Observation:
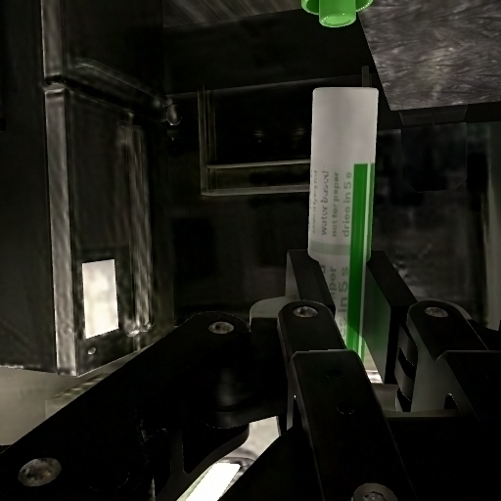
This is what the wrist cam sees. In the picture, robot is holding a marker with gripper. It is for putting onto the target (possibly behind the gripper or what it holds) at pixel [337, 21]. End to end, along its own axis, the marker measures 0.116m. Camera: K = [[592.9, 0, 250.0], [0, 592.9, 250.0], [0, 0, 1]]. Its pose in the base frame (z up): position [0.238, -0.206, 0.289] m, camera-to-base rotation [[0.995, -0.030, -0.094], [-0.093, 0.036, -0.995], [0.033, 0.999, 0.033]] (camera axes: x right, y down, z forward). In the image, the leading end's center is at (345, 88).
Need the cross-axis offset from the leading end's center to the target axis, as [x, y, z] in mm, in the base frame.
[-1.5, -1.8, 0.0]

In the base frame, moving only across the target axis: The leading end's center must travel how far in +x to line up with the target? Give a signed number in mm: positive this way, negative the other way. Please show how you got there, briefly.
Move right ≈ -1.6 mm, along [1.00, 0.07, 0.00]
Move away from the camera ≈ 1.7 mm, along [0.07, -1.00, 0.00]
x: -1.6 × 1.0 + 1.7 × 0.07 = -1.5 mm
Answer: -1.5

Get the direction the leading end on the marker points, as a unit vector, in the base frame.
[0.06, 0.18, -0.98]

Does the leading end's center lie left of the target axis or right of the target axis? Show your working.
Leading end at (345, 88), target at (337, 21)
Gap along the axis ≈ 18.0 mm
Pushed straight on, it lands at (343, 19)
Its miss has a component of 6.1 px right
Scale that way ≈ 3.86 px/mm
Offset = 6.1 / 3.86 = 1.6 mm
Answer: right

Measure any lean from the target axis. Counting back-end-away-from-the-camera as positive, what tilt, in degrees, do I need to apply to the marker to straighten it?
-10 degrees

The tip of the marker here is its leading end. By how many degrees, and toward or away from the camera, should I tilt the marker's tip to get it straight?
10 degrees, away from the camera.

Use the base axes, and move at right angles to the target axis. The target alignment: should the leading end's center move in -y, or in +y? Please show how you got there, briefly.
Move right ≈ -1.6 mm, along [1.00, 0.07, 0.00]
Move away from the camera ≈ 1.7 mm, along [0.07, -1.00, 0.00]
y: -1.6 × 0.07 + 1.7 × -1.0 = -1.8 mm
Answer: -y

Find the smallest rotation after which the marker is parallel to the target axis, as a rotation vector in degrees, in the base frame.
[-10, 3, 0]

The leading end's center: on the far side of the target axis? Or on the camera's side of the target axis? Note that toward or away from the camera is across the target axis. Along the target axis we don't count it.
camera's side

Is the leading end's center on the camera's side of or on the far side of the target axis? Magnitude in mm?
1.7 mm to the camera's side

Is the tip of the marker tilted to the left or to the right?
The tip is tilted to the right.

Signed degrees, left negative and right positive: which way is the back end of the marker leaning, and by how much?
-4°

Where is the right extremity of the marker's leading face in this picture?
(378, 88)

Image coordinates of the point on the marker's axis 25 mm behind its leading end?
(341, 183)

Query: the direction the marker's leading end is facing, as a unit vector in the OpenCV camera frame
[0.01, -0.98, -0.22]
